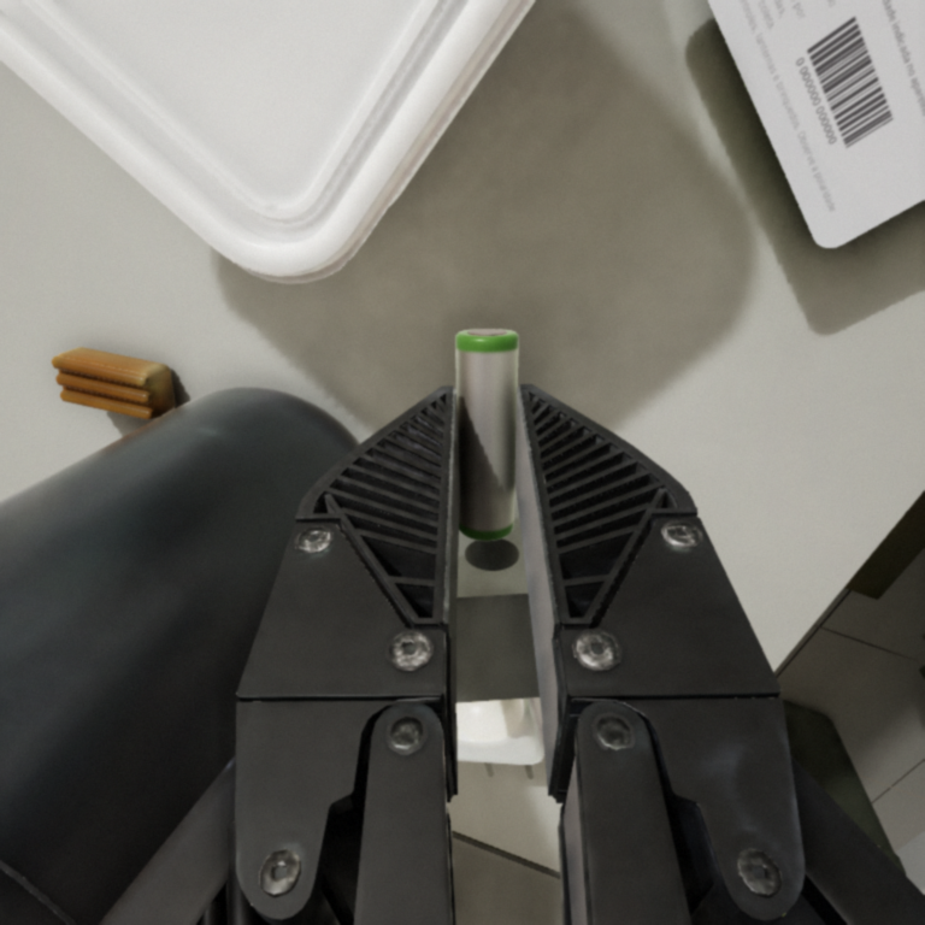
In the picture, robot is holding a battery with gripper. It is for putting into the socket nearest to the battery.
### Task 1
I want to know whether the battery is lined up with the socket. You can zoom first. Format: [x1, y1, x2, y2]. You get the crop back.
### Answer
[280, 290, 620, 630]
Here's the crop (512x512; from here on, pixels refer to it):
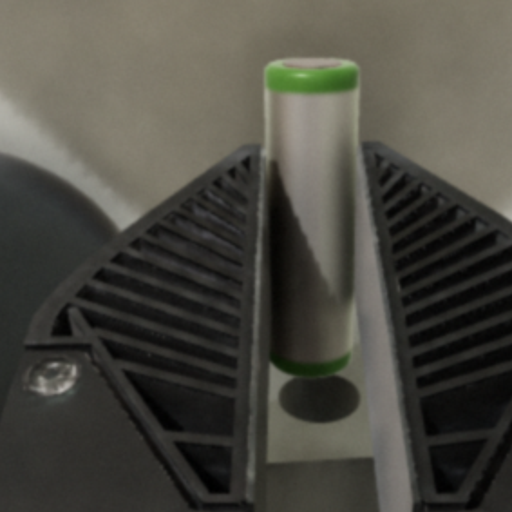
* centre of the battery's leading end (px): (310, 365)
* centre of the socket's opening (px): (319, 396)
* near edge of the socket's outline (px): (319, 423)
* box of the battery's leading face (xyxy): [270, 347, 349, 385]
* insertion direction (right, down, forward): [0.02, 0.89, 0.46]
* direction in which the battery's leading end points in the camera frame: [0.01, 0.93, 0.37]
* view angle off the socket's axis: 53°
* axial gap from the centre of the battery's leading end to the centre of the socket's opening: 10 mm
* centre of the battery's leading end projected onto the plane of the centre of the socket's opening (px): (310, 413)
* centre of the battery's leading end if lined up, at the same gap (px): (319, 349)

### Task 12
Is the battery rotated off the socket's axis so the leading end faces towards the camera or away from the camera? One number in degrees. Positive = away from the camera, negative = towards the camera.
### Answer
-6

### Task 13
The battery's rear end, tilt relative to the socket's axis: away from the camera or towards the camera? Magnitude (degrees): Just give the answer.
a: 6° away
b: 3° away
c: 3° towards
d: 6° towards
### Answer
a

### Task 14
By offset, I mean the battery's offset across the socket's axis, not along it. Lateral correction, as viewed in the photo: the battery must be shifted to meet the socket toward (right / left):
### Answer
Right

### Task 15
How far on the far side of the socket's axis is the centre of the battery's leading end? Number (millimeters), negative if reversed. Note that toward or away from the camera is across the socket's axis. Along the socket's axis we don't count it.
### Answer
-5

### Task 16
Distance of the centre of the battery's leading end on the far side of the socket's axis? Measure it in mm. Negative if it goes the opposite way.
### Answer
-5
